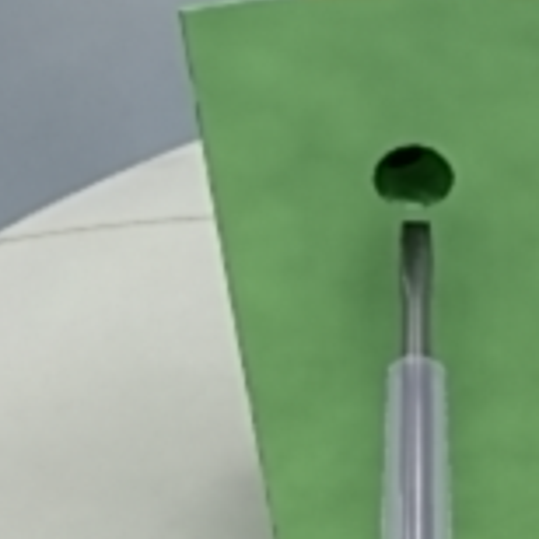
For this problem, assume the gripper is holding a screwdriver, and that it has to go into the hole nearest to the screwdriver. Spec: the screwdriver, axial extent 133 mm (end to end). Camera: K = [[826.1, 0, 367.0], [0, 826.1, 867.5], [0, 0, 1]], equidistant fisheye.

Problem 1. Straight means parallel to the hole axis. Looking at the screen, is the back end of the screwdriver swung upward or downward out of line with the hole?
downward

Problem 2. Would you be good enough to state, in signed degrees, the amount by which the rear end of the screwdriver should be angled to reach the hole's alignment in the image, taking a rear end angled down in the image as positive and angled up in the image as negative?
-27.4°

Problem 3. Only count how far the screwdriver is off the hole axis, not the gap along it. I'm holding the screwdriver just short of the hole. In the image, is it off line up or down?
down

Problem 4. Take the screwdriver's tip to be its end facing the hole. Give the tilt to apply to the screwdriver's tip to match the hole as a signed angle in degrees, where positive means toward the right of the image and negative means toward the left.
-3.5°

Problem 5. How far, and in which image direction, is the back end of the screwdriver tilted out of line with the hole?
3.5° to the left

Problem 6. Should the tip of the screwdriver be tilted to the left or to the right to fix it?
The tip should be tilted to the left.
